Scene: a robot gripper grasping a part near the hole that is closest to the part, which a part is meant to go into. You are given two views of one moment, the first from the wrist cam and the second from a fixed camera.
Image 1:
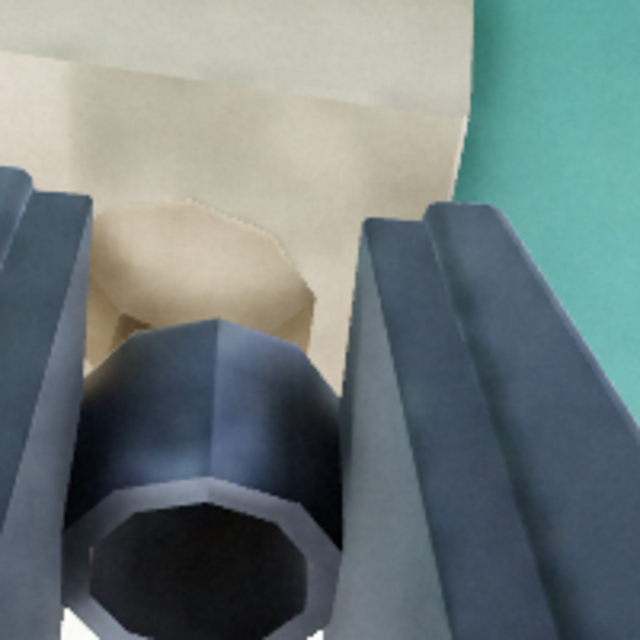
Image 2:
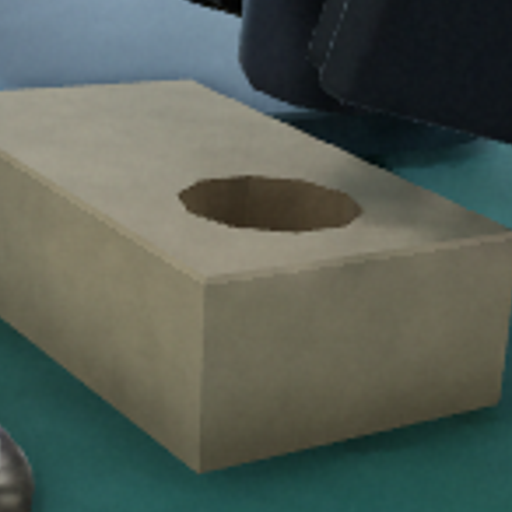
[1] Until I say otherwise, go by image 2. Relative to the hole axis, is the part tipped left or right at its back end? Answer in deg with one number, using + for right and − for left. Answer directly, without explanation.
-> 4
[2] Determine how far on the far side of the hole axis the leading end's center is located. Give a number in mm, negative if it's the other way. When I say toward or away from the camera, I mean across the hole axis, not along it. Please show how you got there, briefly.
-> Image 2: leading end at (325, 83), hole at (271, 202)
Image 1: leading end at (208, 417), hole at (181, 308)
Let g be the gap along the axis, d the offset away from image 2's camera, and s the offset to the right in image 2
s ≈ 4.2 mm
In image 2 it looks 10.6 mm out along the axis: 0.96 g + 0.29 d = 10.6
In image 1 it looks 3.0 mm across the axis (right is positive): -0.9 d + 0.43 s = 3.0
Solving: g = 11.4 mm, d = -1.3 mm
Answer: -1.3
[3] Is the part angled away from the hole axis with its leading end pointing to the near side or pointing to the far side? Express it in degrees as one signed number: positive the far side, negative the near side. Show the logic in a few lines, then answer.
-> If it were straight, the part would be seen about 77° from end-on
It's seen about 71° from end-on
Its back end leans 77 - 71 = 6° to the near side, so its leading end points to the far side
Answer: 6
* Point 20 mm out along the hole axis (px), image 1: (110, 561)
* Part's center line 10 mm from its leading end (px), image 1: (200, 567)
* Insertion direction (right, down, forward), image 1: [0.16, -0.54, 0.83]
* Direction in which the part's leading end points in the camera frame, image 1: [0.03, -0.56, 0.83]
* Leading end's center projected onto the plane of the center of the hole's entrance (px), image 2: (316, 210)
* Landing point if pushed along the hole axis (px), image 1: (239, 284)
